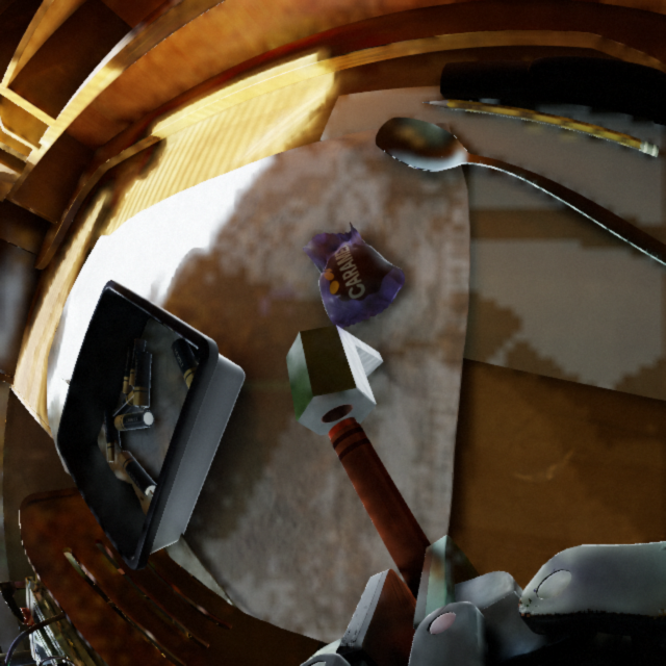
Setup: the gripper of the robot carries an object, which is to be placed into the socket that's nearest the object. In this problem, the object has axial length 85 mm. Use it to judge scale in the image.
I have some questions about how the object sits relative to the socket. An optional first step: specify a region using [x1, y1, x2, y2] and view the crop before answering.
[270, 380, 440, 550]
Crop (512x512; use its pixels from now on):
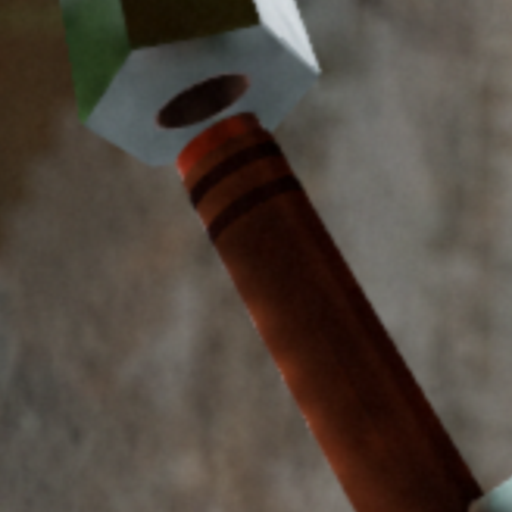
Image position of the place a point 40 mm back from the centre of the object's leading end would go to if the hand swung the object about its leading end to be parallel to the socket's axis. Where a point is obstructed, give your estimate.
[302, 458]
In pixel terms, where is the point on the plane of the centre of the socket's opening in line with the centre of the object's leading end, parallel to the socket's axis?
[202, 93]
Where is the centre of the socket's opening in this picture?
[202, 101]
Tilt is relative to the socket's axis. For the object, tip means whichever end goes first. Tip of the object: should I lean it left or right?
Right.
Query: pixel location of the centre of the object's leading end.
[214, 137]
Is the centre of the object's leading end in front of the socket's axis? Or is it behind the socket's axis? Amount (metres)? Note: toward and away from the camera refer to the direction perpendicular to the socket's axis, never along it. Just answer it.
In front, 0.002 m
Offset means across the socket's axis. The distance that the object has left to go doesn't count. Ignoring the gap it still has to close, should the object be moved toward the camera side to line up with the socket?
No
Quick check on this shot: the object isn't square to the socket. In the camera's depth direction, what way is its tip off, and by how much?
Toward the camera, 3.4°
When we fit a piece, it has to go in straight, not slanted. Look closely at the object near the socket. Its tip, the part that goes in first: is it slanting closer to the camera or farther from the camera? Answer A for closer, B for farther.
A
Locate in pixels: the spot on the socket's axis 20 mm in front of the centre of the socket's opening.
[240, 242]
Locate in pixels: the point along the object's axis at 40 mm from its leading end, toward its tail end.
[378, 434]
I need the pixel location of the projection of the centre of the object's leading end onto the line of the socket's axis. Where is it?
[214, 145]
